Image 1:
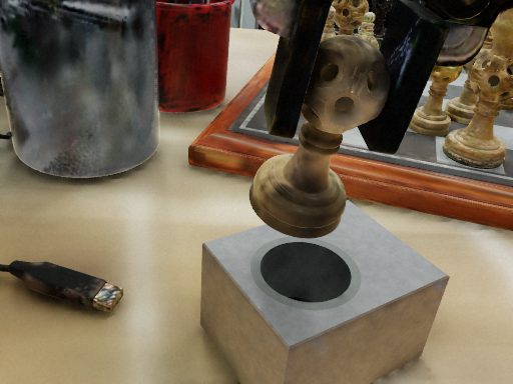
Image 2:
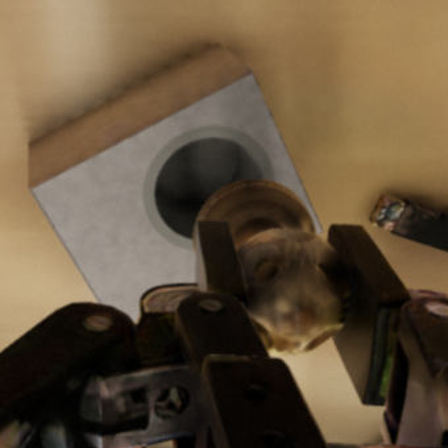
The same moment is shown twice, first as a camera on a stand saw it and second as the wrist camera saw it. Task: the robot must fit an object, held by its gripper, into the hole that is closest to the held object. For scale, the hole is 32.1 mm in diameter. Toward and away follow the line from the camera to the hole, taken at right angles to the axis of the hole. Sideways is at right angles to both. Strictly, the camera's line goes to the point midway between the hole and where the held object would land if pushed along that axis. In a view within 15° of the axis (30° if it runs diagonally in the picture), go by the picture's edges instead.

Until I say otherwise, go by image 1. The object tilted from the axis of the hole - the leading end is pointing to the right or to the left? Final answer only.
left
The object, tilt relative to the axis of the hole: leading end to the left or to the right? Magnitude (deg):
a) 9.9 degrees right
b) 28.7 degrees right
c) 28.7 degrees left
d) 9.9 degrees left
d
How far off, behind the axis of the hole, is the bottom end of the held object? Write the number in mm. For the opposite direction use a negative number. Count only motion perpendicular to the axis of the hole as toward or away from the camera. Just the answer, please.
2
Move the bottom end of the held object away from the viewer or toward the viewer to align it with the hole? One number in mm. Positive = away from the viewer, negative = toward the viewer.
-2
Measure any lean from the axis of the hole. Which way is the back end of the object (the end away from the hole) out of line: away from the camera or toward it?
Toward it
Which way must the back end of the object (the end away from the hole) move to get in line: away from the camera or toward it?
Away from the camera
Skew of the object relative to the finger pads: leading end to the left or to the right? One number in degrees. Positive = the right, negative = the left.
0.3
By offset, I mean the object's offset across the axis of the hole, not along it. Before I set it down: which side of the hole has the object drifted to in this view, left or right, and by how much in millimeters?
Left, 7 millimeters
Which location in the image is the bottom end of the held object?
(295, 203)
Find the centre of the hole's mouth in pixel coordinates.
(305, 269)
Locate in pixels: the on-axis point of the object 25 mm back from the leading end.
(317, 144)
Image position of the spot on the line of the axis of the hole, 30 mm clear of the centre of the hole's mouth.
(317, 198)
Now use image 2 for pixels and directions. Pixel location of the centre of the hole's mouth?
(209, 190)
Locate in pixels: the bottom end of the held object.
(252, 237)
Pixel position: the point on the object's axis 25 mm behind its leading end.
(268, 264)
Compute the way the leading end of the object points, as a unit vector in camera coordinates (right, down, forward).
[0.04, -0.21, 0.98]
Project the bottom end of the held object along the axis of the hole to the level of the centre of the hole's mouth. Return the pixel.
(229, 200)
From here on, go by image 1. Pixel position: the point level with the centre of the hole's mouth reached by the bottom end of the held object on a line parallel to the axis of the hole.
(287, 263)
